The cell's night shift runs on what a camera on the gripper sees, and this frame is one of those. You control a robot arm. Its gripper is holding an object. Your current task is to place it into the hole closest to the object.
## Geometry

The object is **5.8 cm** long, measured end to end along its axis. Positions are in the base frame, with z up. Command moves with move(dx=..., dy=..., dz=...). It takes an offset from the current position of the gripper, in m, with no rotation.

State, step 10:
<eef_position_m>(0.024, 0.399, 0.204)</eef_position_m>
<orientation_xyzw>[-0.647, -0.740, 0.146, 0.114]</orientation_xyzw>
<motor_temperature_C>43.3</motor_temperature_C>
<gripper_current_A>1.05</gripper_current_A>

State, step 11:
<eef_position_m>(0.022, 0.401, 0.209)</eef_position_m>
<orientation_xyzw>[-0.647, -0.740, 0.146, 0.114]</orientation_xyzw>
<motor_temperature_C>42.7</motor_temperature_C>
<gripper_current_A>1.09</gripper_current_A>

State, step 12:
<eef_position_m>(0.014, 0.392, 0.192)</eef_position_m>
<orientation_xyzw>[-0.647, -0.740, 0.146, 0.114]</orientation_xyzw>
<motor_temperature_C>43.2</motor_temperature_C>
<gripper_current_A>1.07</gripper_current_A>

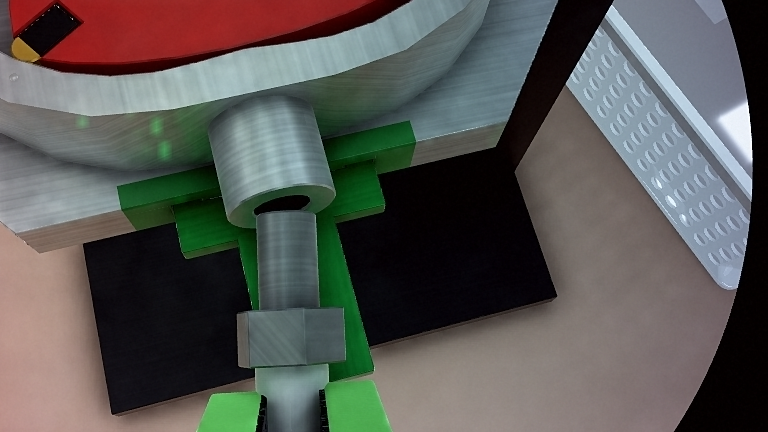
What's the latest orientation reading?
[-0.647, -0.740, 0.146, 0.114]
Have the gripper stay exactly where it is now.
move(dx=0.000, dy=0.000, dz=0.000)
